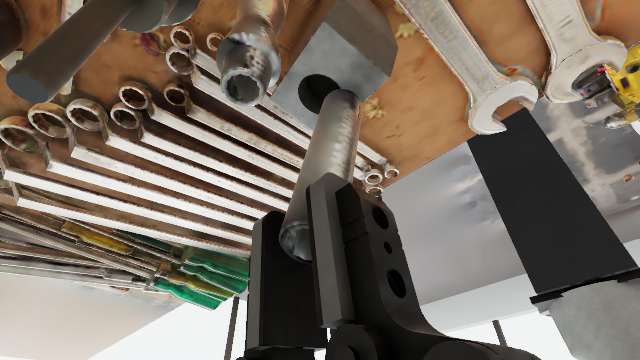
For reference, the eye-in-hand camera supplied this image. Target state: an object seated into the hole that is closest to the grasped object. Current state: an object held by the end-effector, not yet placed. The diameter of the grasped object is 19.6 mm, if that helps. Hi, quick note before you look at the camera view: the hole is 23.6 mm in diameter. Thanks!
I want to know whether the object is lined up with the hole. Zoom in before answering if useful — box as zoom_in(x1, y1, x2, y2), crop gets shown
zoom_in(260, 40, 440, 220)
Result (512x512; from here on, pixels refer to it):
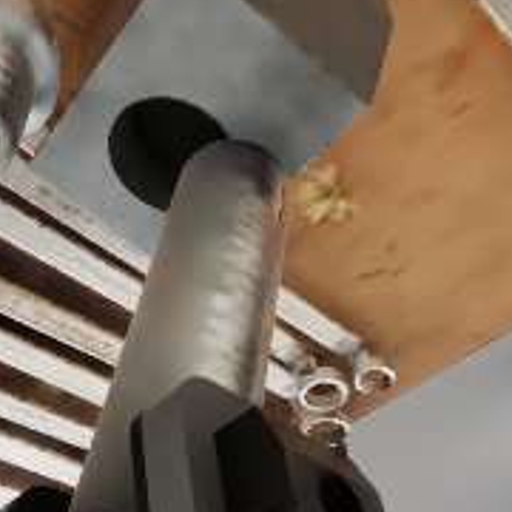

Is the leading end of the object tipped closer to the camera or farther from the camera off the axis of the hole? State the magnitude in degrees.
Farther, 12°

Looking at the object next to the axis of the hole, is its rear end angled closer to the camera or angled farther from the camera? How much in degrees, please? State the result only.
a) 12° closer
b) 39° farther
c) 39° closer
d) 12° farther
a

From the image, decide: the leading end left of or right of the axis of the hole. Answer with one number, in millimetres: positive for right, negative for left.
+12.5

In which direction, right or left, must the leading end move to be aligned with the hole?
Left

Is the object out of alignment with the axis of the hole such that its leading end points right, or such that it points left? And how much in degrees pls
Left, 3°

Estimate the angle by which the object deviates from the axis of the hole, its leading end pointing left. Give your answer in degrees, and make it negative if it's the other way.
+3

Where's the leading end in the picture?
(234, 194)

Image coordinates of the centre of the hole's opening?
(171, 158)

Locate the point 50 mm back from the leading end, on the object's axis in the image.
(195, 361)

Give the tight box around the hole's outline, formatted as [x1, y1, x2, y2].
[107, 96, 237, 214]

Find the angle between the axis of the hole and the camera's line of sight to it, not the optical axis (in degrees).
37°

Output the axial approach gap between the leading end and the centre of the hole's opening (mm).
3.4 mm

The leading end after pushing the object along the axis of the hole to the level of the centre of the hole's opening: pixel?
(238, 182)
